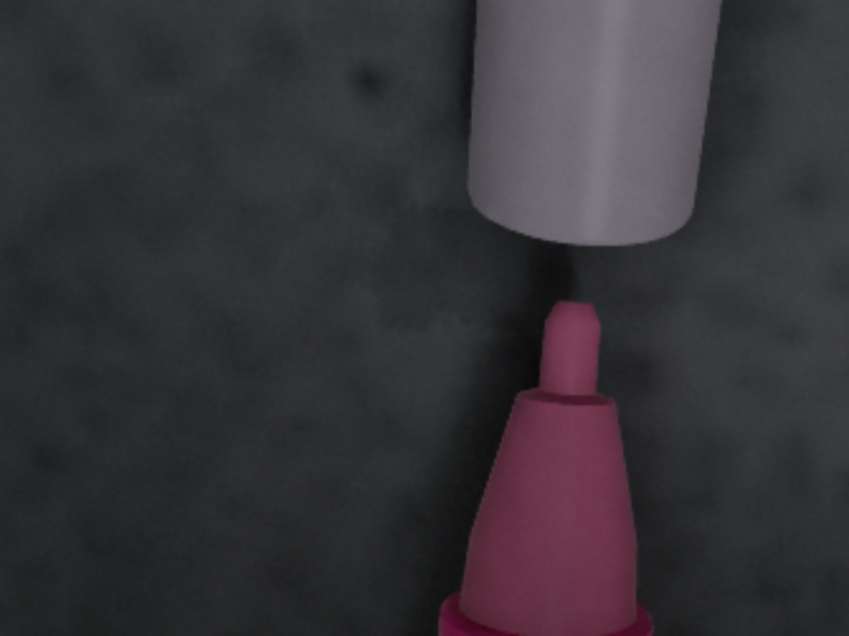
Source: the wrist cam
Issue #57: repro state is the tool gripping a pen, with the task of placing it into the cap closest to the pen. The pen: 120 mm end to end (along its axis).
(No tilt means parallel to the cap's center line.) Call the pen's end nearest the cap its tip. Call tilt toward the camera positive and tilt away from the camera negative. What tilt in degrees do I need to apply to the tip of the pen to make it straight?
+23.1°

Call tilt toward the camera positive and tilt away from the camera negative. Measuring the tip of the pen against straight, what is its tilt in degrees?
-23.1°

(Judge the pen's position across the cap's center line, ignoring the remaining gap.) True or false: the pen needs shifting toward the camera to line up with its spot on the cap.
False

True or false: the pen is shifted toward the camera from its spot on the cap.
True
